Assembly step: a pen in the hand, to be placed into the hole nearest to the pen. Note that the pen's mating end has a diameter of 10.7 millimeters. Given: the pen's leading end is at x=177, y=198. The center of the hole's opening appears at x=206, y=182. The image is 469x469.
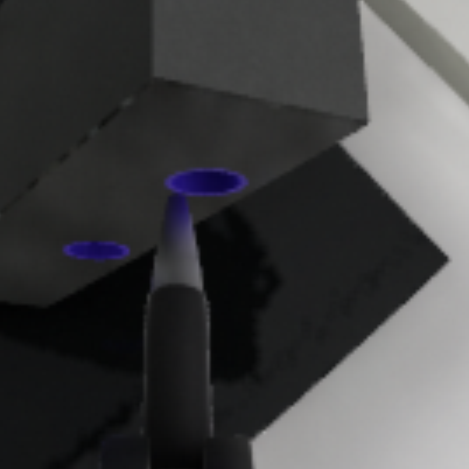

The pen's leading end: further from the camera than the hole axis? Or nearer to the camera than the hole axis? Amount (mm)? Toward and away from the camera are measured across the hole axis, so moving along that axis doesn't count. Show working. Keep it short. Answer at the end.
Leading end at x=177, y=198, hole at x=206, y=182
Gap along the axis ≈ 2.3 mm
Pushed straight in, it lands at x=176, y=186
Its miss has a component of 3.3 px further from the camera
Scale that way ≈ 1.86 px/mm
Offset = 3.3 / 1.86 = 1.8 mm
Answer: 1.8 mm further

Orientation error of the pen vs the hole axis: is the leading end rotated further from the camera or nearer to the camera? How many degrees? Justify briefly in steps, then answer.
If it were straight, the pen would be seen about 72° from end-on
It's seen about 60° from end-on
Its back end leans 72 - 60 = 12° nearer to the camera, so its leading end points further from the camera
Answer: 12° further
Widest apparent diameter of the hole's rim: 69 px
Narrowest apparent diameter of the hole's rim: 23 px
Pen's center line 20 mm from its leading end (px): x=177, y=301
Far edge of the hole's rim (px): x=206, y=193
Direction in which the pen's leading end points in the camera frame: [0.02, -0.83, 0.56]
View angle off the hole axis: 71°
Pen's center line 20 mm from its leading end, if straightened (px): x=177, y=309
